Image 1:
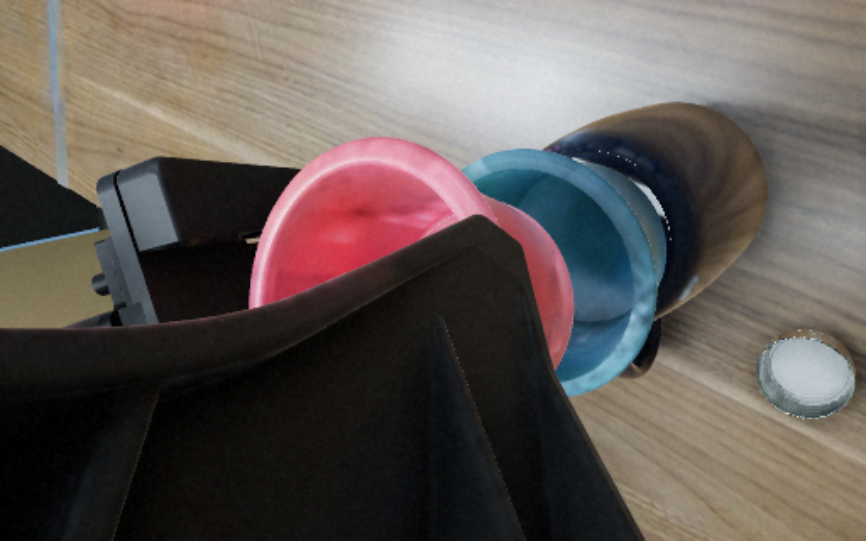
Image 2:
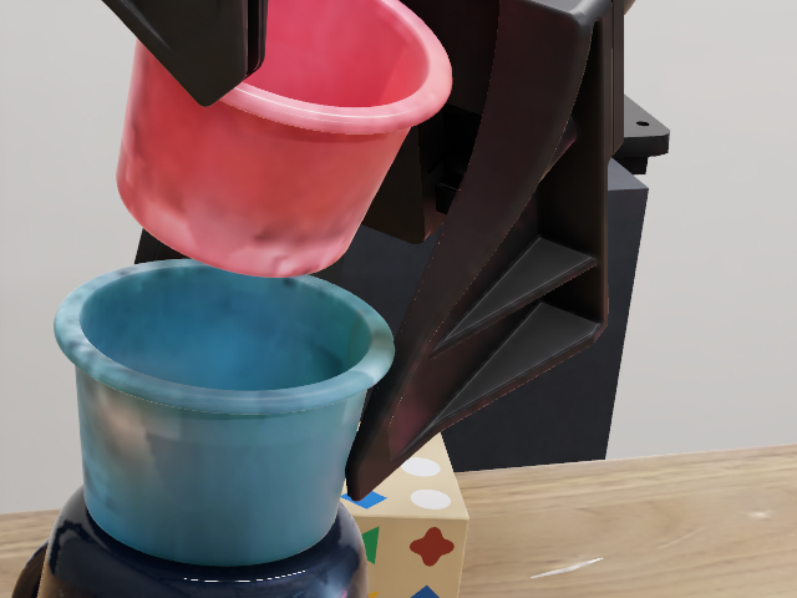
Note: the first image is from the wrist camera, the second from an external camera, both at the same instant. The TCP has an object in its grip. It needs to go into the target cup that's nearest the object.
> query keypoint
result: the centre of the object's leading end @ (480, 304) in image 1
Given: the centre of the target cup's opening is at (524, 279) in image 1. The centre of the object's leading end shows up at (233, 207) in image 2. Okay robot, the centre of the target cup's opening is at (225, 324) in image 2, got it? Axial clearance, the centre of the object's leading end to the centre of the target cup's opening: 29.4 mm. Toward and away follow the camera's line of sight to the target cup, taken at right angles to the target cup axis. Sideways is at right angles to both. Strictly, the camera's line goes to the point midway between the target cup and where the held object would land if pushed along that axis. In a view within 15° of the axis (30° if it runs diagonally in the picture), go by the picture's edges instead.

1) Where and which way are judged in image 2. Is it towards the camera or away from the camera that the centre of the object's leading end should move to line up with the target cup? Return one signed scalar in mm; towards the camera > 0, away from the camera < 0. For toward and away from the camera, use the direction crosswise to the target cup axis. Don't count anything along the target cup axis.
-3
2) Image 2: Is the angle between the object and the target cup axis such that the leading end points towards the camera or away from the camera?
Away
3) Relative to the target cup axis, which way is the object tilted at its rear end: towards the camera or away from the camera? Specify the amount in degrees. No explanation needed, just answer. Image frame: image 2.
10 degrees towards
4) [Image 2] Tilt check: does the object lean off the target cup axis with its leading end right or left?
Left
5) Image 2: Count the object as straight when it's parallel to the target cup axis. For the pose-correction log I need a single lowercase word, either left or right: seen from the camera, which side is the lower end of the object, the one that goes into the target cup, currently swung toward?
left
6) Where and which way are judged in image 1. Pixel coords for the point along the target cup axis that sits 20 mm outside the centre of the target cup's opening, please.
(490, 298)
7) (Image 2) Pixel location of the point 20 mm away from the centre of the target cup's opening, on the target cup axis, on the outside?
(233, 242)
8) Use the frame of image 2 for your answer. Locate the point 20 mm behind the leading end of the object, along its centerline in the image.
(258, 130)
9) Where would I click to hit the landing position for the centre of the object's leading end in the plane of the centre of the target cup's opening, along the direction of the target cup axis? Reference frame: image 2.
(222, 329)
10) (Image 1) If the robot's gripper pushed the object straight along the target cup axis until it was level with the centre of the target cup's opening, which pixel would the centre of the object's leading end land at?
(531, 275)
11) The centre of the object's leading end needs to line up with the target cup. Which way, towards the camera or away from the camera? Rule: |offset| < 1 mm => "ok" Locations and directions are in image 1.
Away
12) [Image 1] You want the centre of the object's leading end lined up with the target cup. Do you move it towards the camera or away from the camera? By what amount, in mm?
3 mm away
